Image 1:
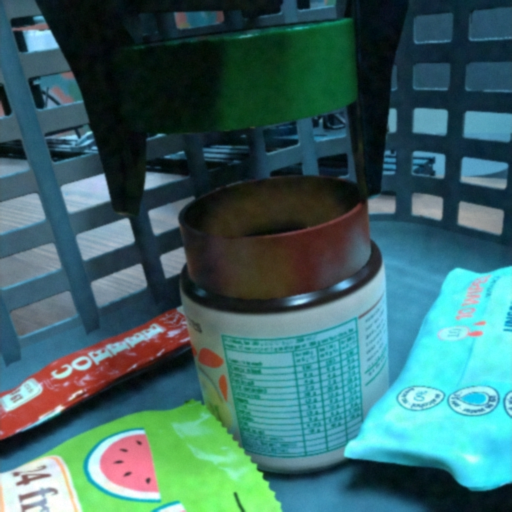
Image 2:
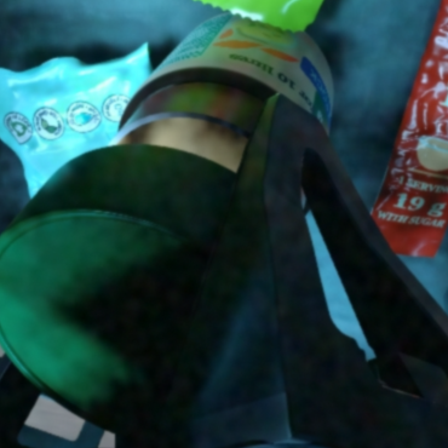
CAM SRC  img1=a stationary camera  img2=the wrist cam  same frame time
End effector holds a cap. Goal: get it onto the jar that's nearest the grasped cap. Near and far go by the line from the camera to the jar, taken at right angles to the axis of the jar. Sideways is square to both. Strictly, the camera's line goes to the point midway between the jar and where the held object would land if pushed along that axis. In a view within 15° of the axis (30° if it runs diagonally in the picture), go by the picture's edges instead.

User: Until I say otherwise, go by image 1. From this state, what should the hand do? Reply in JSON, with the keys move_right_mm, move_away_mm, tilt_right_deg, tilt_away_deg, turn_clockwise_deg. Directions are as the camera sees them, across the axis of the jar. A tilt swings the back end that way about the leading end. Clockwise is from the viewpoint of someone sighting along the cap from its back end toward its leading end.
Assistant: {"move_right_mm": 5.4, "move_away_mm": 1.3, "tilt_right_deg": -1, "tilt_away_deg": 0, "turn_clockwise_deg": 0}
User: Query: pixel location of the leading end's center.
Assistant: [240, 108]
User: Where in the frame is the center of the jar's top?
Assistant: [271, 202]
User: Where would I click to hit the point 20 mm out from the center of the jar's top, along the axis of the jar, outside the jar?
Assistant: [263, 139]
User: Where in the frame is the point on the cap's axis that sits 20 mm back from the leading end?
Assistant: [231, 34]
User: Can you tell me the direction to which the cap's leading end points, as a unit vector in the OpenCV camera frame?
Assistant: [0.12, 0.91, 0.39]
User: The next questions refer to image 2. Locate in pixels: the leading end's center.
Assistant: [168, 270]
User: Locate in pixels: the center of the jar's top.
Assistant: [195, 205]
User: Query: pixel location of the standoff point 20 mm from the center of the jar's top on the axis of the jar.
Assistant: [172, 254]
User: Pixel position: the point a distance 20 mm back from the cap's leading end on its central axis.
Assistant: [133, 343]
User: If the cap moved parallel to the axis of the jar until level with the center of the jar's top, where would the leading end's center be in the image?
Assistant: [204, 192]
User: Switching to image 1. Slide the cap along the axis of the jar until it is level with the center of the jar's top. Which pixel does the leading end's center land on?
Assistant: [254, 206]
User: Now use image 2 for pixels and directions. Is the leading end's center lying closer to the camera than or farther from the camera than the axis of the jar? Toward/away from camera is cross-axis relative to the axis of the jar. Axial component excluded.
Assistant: Closer
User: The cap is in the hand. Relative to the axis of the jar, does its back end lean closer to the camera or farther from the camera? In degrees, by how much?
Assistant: Farther, 0.9°
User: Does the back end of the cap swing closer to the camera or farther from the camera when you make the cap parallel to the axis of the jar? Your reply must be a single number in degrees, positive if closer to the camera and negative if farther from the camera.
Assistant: 0.9
